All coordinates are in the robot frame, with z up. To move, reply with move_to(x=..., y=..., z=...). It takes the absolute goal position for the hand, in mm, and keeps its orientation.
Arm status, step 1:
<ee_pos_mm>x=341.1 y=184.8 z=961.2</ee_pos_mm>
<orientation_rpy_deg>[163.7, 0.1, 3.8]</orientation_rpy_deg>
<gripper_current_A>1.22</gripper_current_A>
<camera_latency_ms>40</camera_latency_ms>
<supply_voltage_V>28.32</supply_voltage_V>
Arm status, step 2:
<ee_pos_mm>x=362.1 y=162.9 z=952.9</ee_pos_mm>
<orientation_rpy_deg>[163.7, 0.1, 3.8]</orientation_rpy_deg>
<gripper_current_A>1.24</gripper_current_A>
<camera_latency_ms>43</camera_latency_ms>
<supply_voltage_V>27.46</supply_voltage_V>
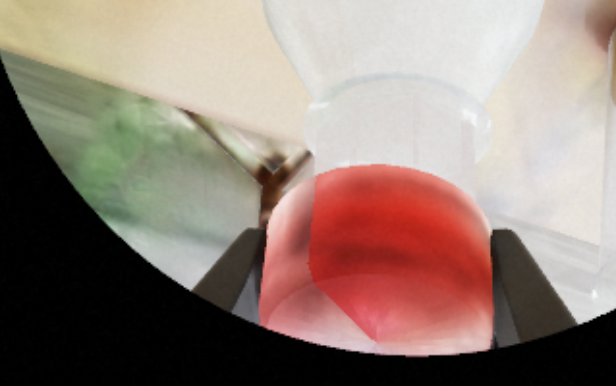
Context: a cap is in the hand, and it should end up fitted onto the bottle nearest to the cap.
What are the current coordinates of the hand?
x=362.1 y=162.9 z=952.9
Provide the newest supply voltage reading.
27.46 V
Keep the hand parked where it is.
move_to(x=362.1, y=162.9, z=952.9)
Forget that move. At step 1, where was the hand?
x=341.1 y=184.8 z=961.2
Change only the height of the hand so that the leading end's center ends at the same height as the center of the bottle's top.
move_to(x=362.1, y=162.9, z=938.7)
